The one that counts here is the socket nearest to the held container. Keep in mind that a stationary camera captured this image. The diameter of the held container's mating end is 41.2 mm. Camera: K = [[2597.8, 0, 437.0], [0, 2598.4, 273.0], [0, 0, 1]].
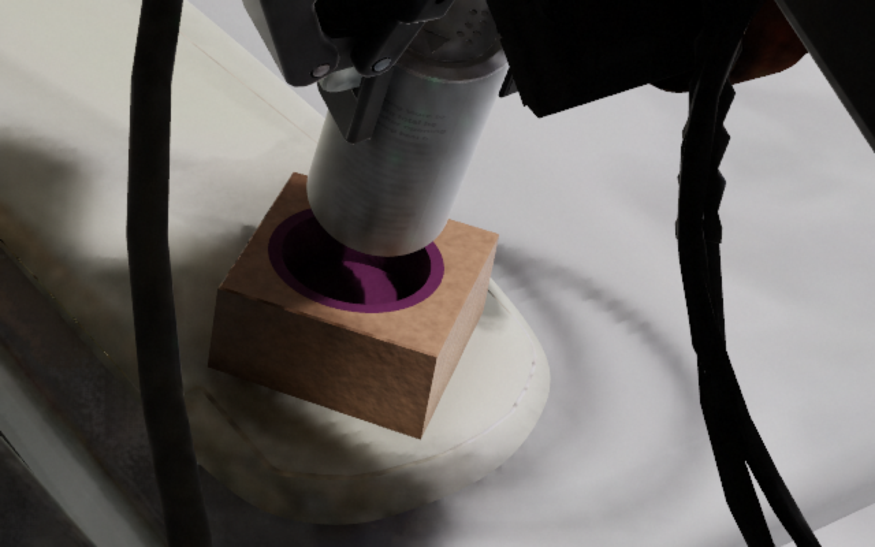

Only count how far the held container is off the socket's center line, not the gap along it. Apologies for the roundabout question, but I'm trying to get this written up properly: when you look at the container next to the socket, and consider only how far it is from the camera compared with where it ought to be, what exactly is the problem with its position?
It's too close to the camera

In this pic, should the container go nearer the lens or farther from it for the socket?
Farther

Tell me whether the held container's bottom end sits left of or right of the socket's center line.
Right

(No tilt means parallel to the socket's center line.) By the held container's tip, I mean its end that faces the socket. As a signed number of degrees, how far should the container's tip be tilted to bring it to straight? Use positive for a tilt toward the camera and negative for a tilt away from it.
+21°

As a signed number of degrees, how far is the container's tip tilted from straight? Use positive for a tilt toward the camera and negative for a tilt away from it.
-21°

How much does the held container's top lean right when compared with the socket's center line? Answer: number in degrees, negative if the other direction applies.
5

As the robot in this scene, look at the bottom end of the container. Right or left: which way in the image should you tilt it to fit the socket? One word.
right

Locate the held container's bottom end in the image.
(379, 193)

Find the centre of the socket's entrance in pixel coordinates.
(356, 257)

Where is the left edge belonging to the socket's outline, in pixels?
(281, 244)

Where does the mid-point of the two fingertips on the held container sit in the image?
(417, 92)

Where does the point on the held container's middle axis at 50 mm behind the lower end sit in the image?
(414, 93)

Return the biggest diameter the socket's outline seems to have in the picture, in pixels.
151 px

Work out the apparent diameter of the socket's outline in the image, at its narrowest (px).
89 px

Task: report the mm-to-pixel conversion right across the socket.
3.5

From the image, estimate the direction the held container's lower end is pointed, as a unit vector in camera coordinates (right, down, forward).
[-0.20, 0.50, 0.84]

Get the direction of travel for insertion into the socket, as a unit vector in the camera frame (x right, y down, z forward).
[-0.15, 0.79, 0.59]

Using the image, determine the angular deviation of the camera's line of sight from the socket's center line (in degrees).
54°

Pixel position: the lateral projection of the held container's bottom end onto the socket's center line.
(369, 181)

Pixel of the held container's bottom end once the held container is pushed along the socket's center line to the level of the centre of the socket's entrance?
(366, 270)

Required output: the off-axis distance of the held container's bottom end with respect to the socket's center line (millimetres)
6.3 mm
